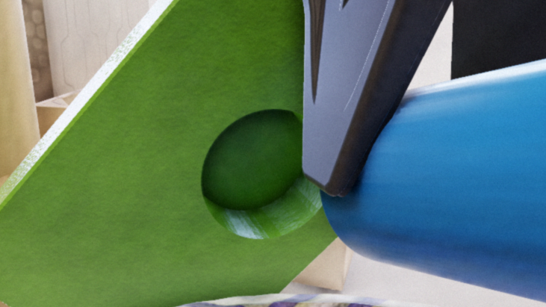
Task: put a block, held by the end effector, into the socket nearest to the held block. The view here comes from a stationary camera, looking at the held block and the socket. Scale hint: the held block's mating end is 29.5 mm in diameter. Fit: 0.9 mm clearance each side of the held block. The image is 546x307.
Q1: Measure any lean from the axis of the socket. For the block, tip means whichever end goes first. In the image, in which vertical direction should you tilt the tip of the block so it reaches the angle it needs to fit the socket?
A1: Up
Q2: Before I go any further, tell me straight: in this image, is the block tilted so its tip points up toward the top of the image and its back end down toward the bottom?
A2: No
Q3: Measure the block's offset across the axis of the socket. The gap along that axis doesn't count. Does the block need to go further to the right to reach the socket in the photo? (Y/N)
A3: N
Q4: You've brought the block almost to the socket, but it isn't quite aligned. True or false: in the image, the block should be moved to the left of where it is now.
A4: True
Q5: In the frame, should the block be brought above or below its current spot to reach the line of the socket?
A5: Below
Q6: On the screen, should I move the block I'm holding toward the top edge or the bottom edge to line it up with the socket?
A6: bottom
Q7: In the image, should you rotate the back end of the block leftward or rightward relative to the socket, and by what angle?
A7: Leftward, 8°
